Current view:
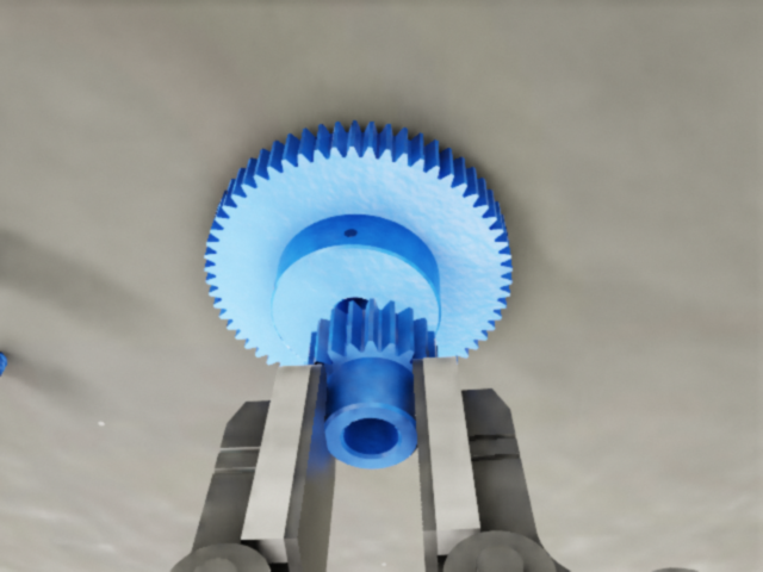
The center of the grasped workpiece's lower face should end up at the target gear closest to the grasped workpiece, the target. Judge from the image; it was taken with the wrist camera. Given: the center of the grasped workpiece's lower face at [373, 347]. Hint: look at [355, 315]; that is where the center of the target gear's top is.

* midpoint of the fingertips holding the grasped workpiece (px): [371, 437]
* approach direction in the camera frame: [0.02, -0.62, 0.78]
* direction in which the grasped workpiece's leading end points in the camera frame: [0.01, -0.63, 0.78]
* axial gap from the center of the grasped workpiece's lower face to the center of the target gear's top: 1.69 cm
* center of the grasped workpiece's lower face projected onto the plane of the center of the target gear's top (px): [376, 285]
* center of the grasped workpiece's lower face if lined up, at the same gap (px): [350, 378]
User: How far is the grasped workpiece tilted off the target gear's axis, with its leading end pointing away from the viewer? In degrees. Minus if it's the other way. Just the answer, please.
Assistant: 0
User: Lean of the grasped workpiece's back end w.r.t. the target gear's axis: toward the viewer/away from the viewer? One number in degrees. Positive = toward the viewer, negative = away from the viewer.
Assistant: 0
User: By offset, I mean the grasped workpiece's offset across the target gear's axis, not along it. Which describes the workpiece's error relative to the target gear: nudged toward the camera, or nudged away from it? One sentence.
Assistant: It's nudged toward the camera.
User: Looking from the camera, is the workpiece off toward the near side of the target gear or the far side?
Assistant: Near side
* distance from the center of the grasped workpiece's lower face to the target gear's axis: 0.84 cm
